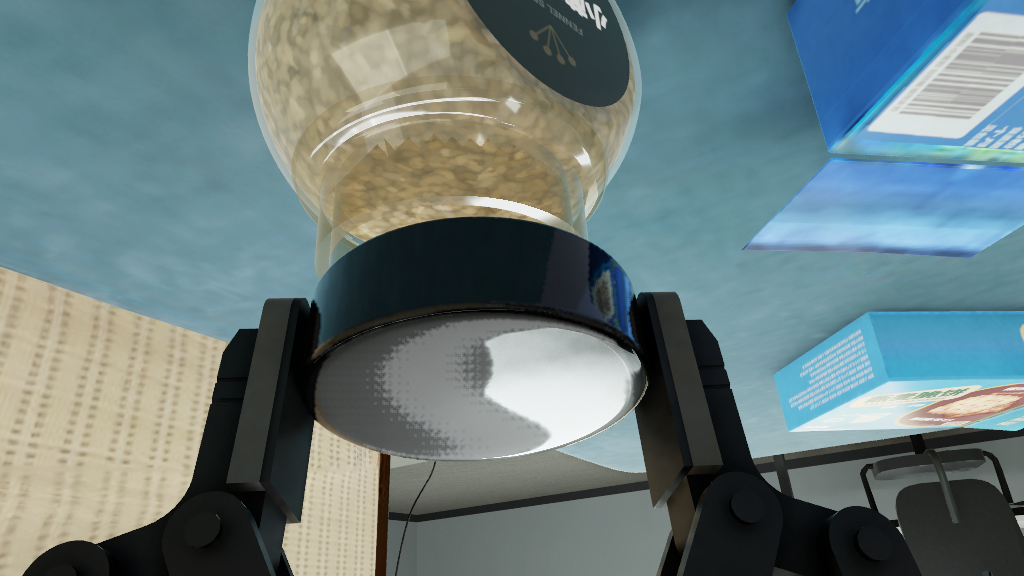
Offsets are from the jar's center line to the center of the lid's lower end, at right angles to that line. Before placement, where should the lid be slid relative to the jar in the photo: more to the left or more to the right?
It should be slid more to the left.
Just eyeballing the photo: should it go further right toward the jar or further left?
It should go further left.
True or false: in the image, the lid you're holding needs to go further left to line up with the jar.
True
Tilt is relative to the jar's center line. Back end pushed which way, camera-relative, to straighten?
Away from the camera.
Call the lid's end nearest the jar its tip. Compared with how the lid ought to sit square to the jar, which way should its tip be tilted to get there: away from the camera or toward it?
Toward it
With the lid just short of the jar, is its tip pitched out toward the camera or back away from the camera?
Back away from the camera
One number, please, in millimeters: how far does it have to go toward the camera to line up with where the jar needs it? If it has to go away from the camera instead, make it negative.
-5.4 mm
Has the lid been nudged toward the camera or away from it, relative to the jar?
Toward it
